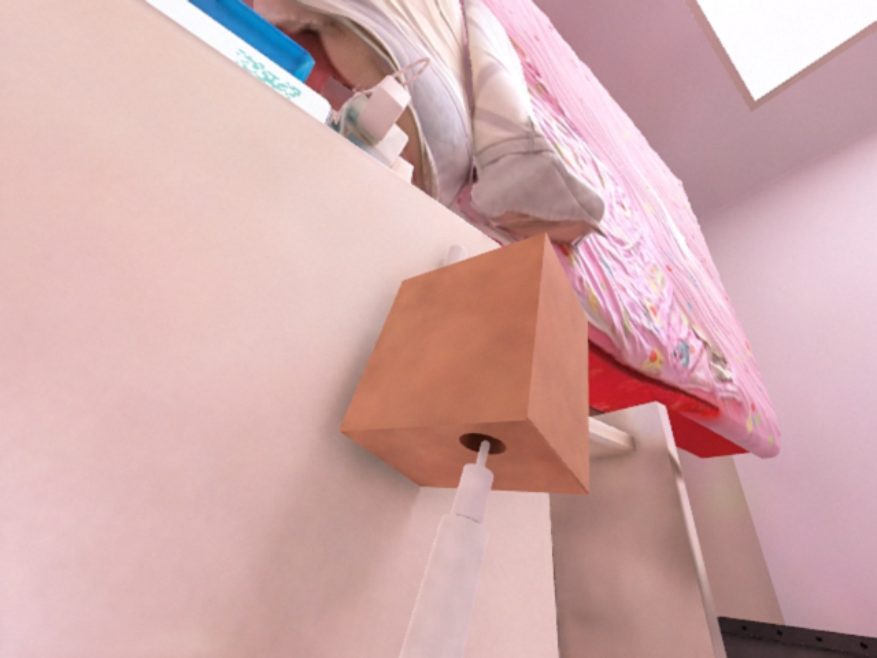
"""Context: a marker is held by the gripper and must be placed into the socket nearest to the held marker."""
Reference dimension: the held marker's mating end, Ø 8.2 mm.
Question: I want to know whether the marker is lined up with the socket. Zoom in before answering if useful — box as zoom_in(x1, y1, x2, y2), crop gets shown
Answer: zoom_in(350, 370, 590, 610)
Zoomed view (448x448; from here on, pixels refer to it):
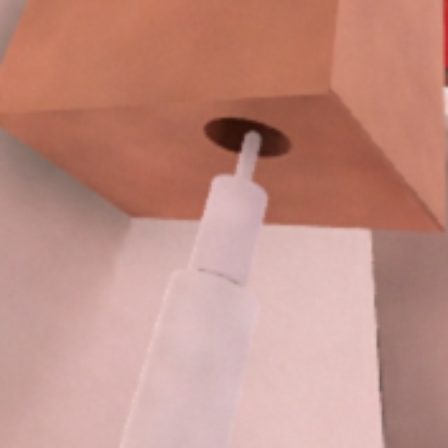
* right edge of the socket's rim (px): [292, 148]
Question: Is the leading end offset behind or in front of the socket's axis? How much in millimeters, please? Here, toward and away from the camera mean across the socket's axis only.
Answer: 4.9 mm in front
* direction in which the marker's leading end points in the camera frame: [0.31, -0.69, 0.65]
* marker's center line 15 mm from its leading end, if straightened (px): [228, 288]
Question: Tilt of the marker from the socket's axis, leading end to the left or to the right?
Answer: right
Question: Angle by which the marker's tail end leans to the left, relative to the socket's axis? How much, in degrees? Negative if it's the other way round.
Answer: 5
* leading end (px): [254, 132]
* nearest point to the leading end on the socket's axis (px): [245, 149]
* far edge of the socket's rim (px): [244, 155]
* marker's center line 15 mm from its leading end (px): [216, 280]
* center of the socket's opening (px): [247, 138]
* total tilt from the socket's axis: 7 degrees
